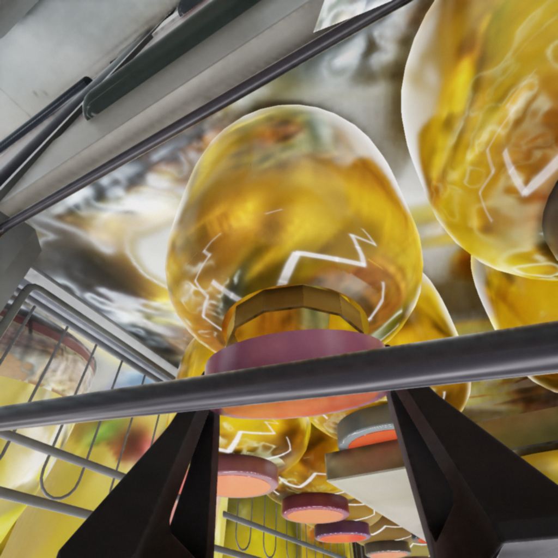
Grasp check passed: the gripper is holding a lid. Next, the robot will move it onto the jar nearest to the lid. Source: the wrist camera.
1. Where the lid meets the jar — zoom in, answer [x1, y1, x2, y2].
[160, 180, 470, 490]
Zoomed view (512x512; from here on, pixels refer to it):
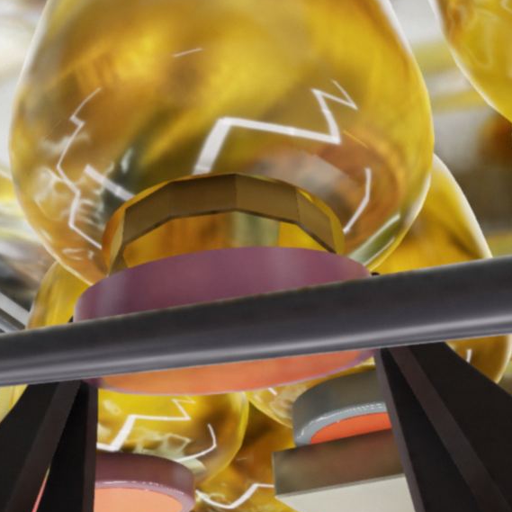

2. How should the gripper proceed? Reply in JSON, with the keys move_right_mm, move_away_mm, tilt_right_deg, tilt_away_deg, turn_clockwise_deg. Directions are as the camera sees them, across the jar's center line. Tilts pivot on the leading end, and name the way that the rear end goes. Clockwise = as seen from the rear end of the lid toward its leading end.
{"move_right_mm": 0.3, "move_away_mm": 8.8, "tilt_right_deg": -4, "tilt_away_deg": -14, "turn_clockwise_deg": 0}
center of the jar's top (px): (224, 282)
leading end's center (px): (224, 304)
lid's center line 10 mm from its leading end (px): (228, 345)
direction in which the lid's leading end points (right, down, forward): [-0.09, -0.86, 0.51]
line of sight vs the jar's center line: 56.8°
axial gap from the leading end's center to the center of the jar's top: 12 mm
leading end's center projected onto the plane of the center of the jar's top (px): (222, 263)
